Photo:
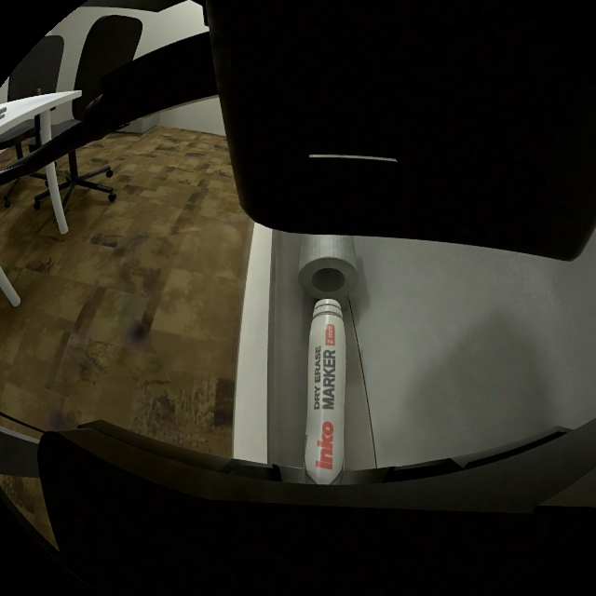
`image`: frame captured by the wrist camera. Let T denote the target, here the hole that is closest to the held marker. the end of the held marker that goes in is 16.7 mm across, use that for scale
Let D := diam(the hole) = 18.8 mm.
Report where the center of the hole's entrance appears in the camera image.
[328, 280]

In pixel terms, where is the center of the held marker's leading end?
[327, 306]

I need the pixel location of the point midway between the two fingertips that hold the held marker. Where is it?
[321, 484]

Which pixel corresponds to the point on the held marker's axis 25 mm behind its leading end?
[327, 350]

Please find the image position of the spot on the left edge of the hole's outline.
[311, 280]

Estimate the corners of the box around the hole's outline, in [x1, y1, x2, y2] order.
[311, 268, 345, 291]

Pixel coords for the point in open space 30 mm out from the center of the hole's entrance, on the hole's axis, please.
[328, 324]

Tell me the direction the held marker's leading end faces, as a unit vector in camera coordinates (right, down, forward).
[0.07, -0.77, 0.63]

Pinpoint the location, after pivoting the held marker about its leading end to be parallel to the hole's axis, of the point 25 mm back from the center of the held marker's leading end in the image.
[327, 349]

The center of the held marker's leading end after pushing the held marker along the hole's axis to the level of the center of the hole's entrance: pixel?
[327, 279]

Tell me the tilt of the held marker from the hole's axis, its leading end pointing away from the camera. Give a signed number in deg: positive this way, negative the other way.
-2

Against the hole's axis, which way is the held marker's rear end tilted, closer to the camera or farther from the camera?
Farther

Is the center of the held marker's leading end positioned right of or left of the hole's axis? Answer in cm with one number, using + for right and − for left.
0.0
